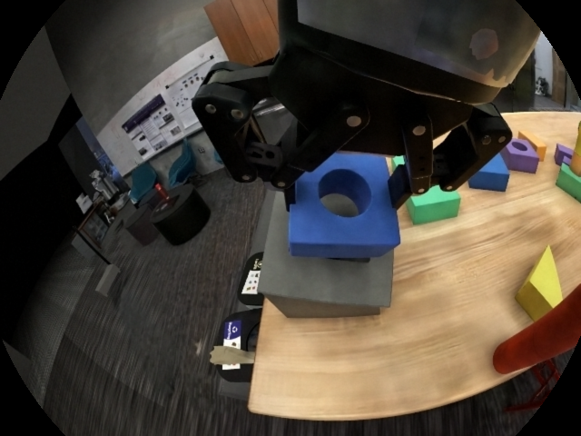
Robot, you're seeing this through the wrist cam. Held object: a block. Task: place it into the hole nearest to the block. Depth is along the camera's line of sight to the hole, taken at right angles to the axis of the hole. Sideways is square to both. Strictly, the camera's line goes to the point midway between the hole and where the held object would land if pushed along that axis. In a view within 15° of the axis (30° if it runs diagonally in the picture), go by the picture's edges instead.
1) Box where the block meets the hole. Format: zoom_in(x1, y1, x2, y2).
zoom_in(250, 130, 420, 300)
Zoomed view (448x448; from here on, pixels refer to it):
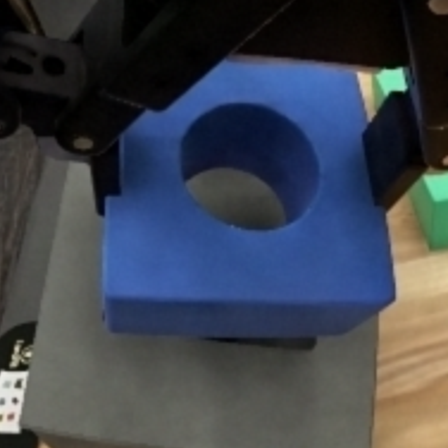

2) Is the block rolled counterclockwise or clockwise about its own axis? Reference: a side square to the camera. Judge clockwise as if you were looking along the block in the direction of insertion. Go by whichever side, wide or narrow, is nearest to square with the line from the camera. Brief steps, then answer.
Across its leading end, its midline runs from [110, 218] to [337, 225]
Square to the camera, that would run from [120, 178] to [334, 266]
So it's rolled about 22° counterclockwise
=> Counterclockwise

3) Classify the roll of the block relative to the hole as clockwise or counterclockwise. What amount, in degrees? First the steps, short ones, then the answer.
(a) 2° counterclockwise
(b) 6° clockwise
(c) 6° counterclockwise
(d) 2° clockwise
Across its leading end, its midline runs from [110, 218] to [337, 225]
Matched to the hole, that would run from [111, 206] to [338, 237]
So it's rolled about 6° counterclockwise
=> c

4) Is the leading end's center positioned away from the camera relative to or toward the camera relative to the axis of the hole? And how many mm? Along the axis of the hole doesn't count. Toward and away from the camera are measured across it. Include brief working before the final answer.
Leading end at [227, 221], hole at [221, 236]
Gap along the axis ≈ 25.4 mm
Pushed straight in, it lands at [216, 248]
Its miss has a component of 12.4 px toward the camera
Scale that way ≈ 2.54 px/mm
Offset = 12.4 / 2.54 = 4.9 mm
=> Toward, 4.9 mm
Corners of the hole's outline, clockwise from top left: [131, 132], [321, 160], [316, 352], [100, 325]
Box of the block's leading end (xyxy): [104, 119, 348, 337]
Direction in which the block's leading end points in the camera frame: [0.03, 0.39, 0.92]
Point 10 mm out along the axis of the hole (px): [225, 226]
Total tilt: 2°
